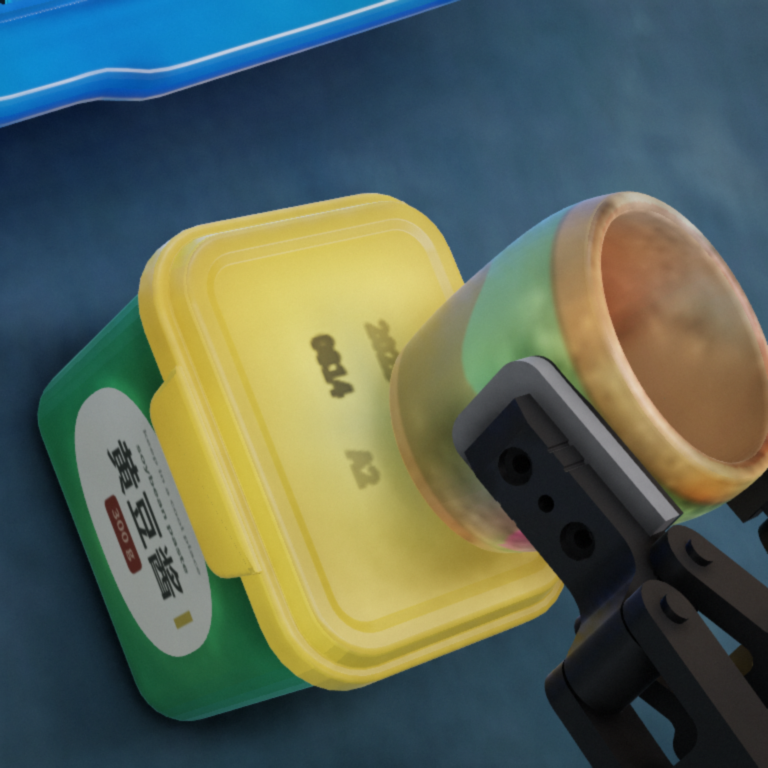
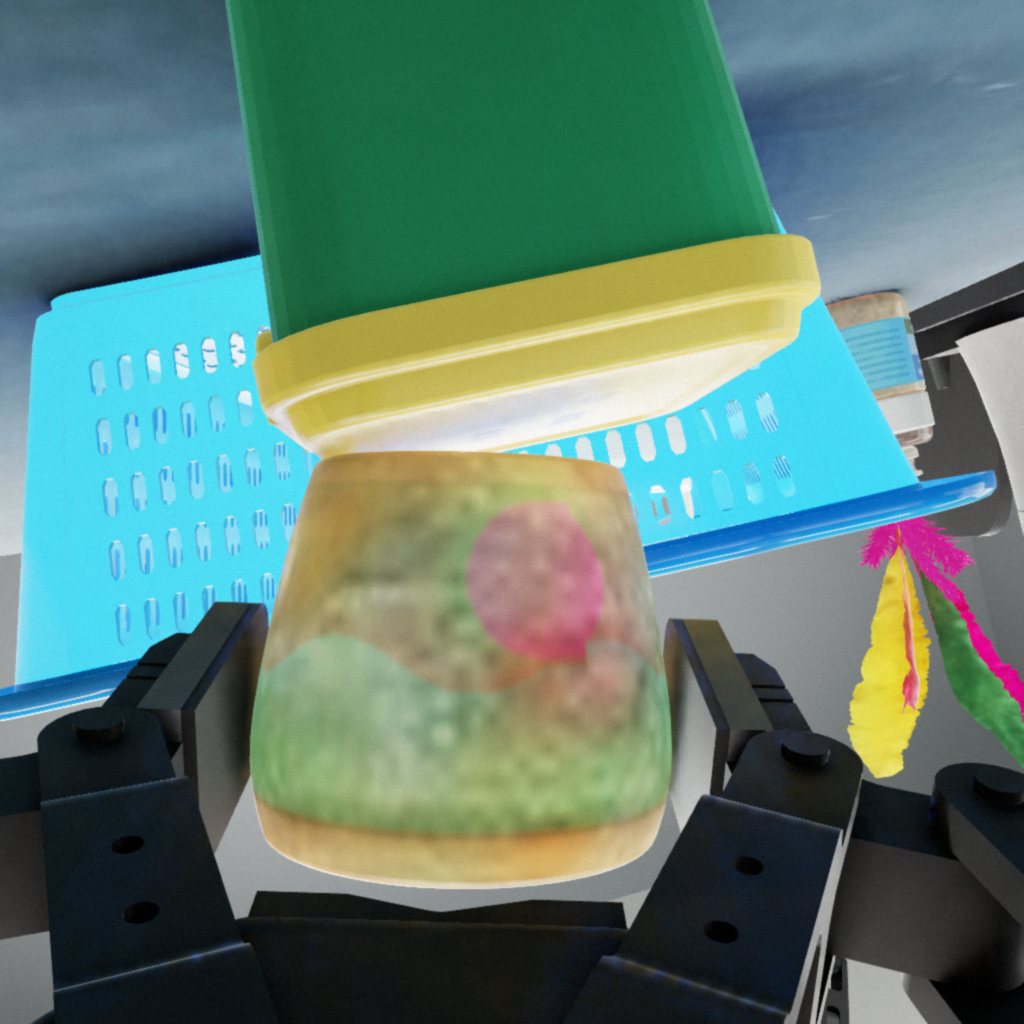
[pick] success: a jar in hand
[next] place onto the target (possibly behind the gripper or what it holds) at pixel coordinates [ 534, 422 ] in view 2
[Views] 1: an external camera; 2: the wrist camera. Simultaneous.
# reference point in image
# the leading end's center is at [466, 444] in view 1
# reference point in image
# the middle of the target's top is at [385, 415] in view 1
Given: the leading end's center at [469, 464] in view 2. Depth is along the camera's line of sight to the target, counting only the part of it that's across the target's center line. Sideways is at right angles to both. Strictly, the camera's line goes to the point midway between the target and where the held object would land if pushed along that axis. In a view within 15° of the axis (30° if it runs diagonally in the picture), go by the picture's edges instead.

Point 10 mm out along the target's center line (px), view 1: [416, 397]
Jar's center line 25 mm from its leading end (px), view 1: [568, 393]
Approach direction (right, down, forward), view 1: [-0.57, 0.34, 0.75]
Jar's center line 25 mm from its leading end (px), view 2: [465, 635]
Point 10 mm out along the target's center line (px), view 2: [547, 485]
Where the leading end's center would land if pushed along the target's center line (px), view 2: [462, 430]
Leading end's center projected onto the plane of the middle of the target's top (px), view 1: [450, 452]

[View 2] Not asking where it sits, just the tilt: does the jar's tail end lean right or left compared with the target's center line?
Left

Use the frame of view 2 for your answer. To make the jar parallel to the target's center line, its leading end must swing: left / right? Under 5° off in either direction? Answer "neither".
Left

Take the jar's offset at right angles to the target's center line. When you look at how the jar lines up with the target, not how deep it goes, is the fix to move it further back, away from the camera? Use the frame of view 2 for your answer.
Yes

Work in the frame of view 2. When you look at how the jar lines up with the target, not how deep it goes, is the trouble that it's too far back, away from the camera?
No

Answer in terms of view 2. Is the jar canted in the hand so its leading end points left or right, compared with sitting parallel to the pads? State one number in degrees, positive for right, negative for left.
-0.8

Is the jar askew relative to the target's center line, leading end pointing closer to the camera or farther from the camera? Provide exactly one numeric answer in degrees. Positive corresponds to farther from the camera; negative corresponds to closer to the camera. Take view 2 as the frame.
0.8

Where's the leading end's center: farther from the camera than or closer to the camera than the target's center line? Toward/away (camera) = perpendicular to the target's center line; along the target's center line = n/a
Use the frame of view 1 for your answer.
Farther

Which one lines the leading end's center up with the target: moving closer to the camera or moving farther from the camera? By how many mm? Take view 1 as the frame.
10 mm closer
